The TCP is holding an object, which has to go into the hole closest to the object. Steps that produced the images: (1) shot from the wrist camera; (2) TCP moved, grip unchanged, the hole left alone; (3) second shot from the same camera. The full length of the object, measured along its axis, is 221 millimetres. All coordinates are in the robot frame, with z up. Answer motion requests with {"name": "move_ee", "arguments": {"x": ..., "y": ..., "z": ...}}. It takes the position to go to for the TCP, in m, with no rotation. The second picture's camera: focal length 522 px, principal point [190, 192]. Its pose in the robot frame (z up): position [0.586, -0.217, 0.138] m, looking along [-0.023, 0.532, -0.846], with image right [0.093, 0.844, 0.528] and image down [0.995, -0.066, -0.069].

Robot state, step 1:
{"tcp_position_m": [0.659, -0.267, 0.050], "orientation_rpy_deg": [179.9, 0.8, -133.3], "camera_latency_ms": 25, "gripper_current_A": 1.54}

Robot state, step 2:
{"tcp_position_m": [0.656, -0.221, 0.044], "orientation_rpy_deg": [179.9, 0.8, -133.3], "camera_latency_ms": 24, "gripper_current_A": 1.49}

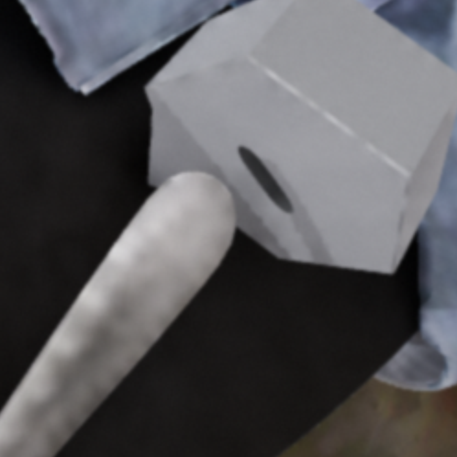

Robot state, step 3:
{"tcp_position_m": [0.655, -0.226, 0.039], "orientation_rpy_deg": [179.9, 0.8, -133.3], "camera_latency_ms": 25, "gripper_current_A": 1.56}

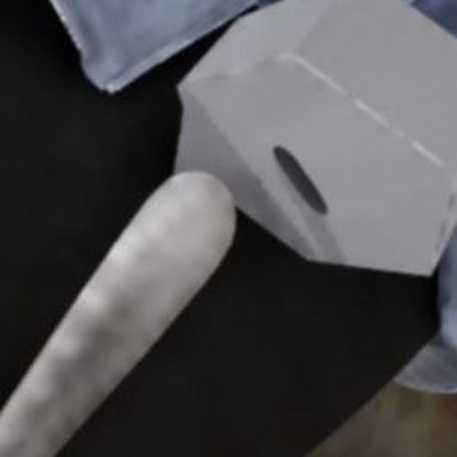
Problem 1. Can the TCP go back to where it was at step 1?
{"name": "move_ee", "arguments": {"x": 0.659, "y": -0.267, "z": 0.050}}
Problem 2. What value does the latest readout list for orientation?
[179.9, 0.8, -133.3]
